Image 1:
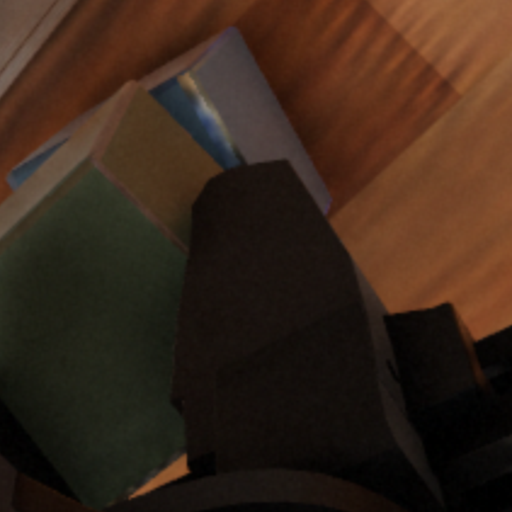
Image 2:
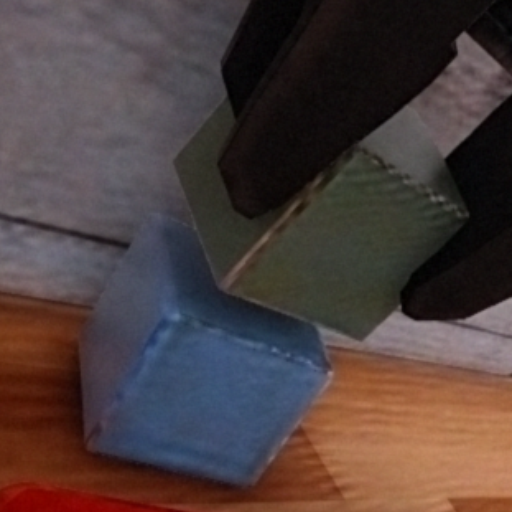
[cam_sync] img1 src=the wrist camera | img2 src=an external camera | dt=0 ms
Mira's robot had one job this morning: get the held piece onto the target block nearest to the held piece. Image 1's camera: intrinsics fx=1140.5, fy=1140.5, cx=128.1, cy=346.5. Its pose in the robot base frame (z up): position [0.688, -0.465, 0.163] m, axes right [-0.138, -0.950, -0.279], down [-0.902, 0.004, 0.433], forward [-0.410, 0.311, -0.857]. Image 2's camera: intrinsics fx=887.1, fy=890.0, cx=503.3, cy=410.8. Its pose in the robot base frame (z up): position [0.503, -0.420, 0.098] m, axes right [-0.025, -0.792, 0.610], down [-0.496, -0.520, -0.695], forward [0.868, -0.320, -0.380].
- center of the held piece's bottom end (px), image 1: (132, 244)
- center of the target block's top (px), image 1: (149, 225)
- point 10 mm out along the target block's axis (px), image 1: (127, 253)
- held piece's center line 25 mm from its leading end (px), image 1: (100, 335)
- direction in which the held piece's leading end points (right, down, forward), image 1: [0.13, -0.45, 0.88]
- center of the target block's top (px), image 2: (245, 290)
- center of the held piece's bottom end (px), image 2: (268, 255)
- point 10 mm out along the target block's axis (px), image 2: (276, 244)
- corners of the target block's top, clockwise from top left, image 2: (150, 206), (303, 273), (339, 374), (168, 313)
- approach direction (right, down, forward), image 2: [-0.61, 0.70, 0.38]
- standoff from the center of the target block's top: 8 mm
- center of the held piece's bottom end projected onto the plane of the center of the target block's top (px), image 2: (245, 290)
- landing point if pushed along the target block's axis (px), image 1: (149, 223)
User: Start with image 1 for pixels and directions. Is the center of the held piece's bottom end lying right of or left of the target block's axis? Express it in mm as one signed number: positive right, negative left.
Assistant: 0
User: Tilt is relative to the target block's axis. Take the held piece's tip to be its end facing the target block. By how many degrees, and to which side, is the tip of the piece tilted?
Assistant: 8.5° to the left
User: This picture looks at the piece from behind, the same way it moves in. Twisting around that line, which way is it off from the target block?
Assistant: Counterclockwise.
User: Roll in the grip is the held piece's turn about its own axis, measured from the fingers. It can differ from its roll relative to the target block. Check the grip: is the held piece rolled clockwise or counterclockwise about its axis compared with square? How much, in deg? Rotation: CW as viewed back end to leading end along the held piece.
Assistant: counterclockwise, 11.8°
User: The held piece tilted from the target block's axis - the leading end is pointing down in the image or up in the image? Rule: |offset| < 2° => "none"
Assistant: none
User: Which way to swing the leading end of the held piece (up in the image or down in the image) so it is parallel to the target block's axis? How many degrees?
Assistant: down, 0.3°
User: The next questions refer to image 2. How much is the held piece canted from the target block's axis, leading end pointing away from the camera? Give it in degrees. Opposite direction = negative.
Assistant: 1.4
